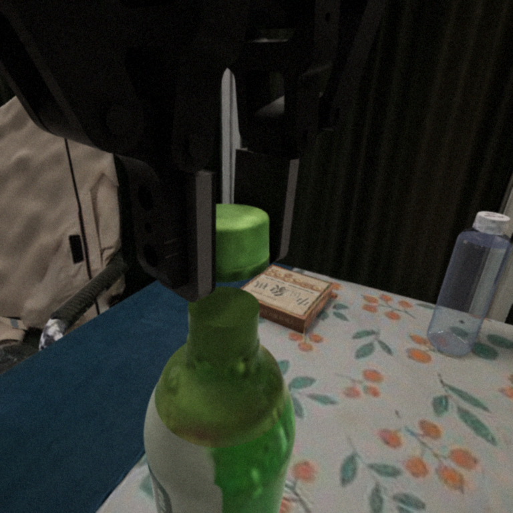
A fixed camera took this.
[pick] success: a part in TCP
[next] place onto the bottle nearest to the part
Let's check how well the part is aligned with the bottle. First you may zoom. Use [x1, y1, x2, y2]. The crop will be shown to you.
[140, 190, 320, 370]
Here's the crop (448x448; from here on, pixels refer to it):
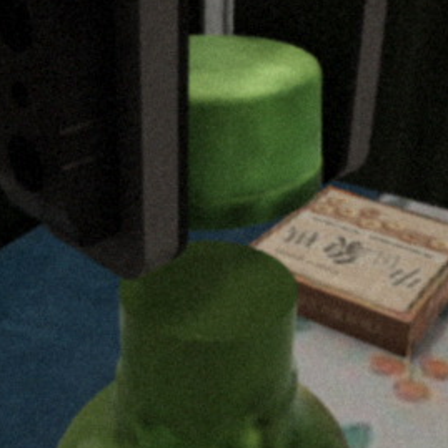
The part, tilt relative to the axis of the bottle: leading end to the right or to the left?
right
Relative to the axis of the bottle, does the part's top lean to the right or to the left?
left
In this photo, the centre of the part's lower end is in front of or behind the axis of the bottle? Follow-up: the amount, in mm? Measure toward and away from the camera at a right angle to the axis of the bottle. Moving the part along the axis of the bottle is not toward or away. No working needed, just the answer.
behind, 2 mm
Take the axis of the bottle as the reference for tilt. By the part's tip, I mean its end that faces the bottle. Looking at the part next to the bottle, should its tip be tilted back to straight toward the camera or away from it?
Its tip should be tilted back away from the camera.
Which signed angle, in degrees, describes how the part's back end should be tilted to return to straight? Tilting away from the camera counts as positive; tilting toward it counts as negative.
-3°
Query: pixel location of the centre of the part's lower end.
(210, 180)
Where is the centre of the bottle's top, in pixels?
(209, 285)
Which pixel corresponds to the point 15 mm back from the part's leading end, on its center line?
(206, 75)
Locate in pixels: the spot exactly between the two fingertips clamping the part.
(211, 153)
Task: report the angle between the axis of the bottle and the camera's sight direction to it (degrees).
57°
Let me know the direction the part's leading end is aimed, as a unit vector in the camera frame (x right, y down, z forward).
[-0.01, 0.92, 0.39]
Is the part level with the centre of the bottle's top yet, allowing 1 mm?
no
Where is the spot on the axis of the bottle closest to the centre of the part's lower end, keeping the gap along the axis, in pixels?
(211, 187)
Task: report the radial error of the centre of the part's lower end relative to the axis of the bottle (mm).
2 mm
